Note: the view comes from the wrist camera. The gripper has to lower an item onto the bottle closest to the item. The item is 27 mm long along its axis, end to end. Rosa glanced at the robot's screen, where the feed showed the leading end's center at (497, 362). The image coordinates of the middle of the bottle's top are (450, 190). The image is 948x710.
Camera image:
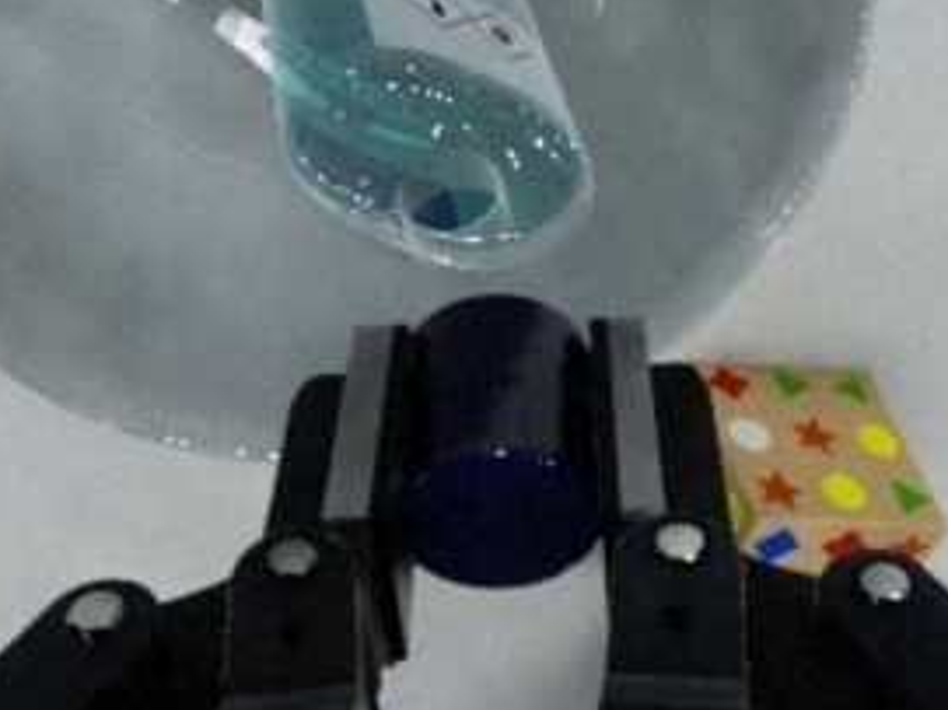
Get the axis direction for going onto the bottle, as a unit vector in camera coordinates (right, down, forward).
[-0.20, -0.63, 0.75]

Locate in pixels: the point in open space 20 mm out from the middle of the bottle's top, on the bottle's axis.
(475, 279)

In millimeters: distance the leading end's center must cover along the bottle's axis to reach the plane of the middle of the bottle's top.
35.8 mm

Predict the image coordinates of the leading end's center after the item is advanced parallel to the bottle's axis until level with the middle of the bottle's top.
(449, 193)

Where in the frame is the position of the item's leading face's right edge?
(590, 349)

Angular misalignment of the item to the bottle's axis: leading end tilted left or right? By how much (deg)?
right, 10.6 degrees

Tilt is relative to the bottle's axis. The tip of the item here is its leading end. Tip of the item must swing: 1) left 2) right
1

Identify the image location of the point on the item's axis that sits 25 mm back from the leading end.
(497, 516)

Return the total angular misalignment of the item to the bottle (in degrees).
10.8 degrees
